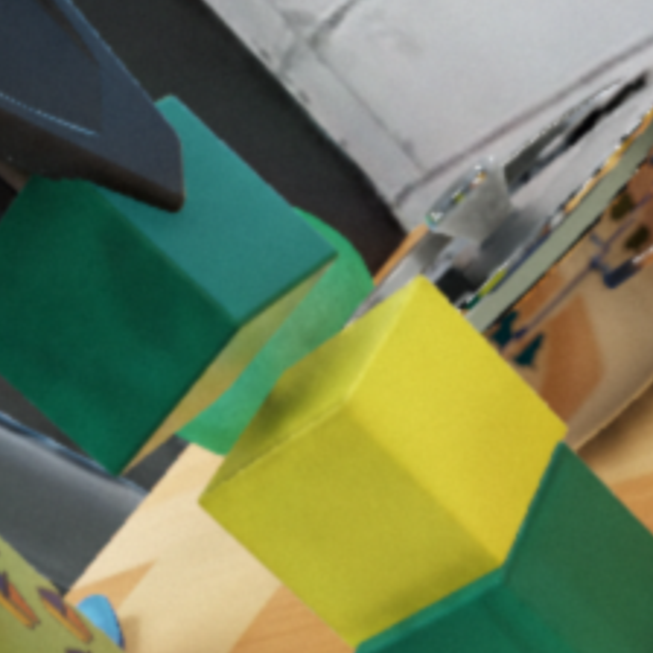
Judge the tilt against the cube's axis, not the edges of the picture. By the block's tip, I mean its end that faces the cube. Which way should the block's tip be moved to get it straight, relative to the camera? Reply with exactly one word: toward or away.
away

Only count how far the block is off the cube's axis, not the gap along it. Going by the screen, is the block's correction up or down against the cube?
The correction is up on the screen.

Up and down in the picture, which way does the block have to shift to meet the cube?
Up

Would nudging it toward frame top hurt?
No
